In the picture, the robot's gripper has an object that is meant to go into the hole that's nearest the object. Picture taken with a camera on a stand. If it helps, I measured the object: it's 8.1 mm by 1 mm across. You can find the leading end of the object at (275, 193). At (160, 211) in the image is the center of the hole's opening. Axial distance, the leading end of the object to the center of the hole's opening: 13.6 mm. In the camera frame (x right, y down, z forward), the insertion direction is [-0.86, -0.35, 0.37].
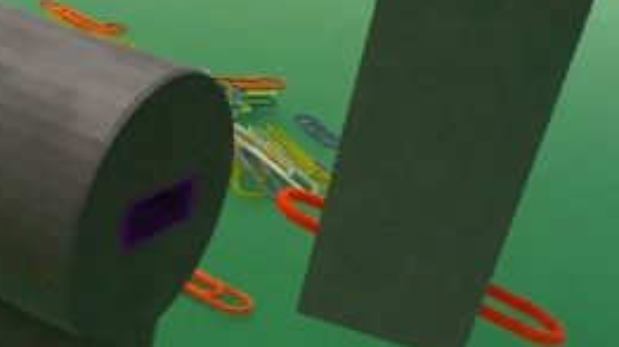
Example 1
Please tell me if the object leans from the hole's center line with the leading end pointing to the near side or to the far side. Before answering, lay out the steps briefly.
If it were straight, the object would be seen about 69° from end-on
It's seen about 87° from end-on
Its rear end leans 87 - 69 = 18° to the far side, so its leading end points to the near side
Answer: near side

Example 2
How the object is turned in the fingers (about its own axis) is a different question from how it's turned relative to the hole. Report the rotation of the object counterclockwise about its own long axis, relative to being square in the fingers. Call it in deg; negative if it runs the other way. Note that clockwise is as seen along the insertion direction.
-7

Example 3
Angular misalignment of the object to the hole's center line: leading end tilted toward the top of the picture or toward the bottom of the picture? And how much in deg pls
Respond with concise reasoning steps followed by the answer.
Leading end at (275, 193)
20 mm back along its center line: (483, 296)
If it were straight, that would be at (494, 277)
The difference has a component of 20.0 px toward the bottom of the picture
At about 12.05 px/mm, that's 20.0 / 12.05 = 1.7 mm
Its rear end leans asin(1.7 / 20) = 5° that way, so its leading end points toward the top of the picture
Answer: 5 degrees up

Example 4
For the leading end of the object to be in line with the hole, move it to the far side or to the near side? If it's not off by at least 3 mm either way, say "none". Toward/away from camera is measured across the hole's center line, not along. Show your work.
Leading end at (275, 193), hole at (160, 211)
Gap along the axis ≈ 13.6 mm
Pushed straight in, it lands at (146, 144)
Its miss has a component of 37.2 px to the near side
Scale that way ≈ 4.91 px/mm
Offset = 37.2 / 4.91 = 7.6 mm
Answer: far side
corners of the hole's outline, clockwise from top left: (131, 206), (193, 178), (186, 215), (124, 247)
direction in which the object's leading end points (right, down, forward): [-0.89, -0.44, 0.06]
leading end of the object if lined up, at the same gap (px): (280, 260)
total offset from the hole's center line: 9.3 mm
